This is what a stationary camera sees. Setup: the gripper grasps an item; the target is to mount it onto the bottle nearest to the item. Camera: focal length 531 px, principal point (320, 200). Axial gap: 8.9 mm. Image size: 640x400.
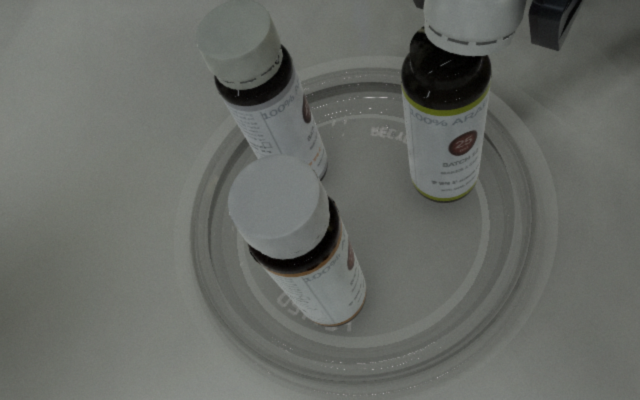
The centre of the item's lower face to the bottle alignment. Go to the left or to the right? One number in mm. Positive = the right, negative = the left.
-5

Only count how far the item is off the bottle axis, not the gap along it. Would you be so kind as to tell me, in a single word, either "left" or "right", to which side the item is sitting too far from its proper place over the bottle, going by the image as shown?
right
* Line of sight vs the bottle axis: 41.7°
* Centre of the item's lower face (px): (468, 30)

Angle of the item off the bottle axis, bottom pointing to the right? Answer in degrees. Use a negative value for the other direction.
-6.5
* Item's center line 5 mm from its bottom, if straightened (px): (469, 14)

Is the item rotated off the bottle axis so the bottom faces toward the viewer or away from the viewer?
Toward

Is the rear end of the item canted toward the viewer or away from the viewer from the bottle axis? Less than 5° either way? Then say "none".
Away
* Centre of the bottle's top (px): (445, 45)
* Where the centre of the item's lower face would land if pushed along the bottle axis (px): (466, 56)
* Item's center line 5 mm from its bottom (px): (472, 11)
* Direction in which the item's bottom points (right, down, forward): [0.04, 0.64, 0.76]

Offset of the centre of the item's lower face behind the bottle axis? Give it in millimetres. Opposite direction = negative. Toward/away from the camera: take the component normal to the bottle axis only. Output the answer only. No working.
-3

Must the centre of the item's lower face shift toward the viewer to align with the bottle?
No
